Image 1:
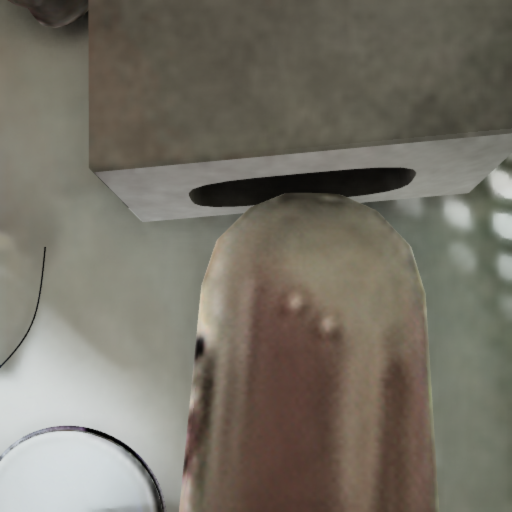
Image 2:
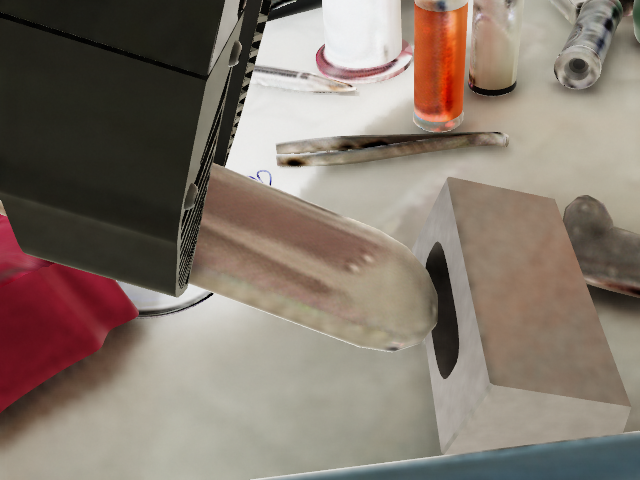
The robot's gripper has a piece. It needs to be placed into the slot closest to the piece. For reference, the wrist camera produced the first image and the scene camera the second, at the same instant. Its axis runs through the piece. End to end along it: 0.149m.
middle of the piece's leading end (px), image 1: (312, 197)
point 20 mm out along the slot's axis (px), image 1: (313, 308)
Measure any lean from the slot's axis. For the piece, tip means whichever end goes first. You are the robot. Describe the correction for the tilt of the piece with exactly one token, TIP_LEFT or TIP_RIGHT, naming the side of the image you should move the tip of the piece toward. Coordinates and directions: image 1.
TIP_LEFT
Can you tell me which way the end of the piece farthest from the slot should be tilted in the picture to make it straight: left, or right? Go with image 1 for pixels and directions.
Right
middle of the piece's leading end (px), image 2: (434, 310)
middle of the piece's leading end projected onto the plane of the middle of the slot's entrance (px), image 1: (311, 187)
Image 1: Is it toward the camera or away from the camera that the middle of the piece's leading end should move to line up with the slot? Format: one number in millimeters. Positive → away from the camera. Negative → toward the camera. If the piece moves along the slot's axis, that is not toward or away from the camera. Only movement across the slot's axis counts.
0
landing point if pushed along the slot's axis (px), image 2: (441, 311)
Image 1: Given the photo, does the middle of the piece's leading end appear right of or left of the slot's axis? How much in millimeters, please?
2 mm right
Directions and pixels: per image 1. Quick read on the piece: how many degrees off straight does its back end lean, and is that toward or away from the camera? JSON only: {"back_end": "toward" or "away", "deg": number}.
{"back_end": "toward", "deg": 9}
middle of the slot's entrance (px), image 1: (301, 188)
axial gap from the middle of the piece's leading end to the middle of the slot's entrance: 2 mm
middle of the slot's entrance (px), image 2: (440, 306)
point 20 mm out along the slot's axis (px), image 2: (357, 291)
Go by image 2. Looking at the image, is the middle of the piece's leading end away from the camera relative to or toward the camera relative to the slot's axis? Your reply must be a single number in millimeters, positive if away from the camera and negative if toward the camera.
-1
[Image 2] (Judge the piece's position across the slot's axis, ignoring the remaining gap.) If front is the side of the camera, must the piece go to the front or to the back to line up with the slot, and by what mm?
To the back, 1 mm.
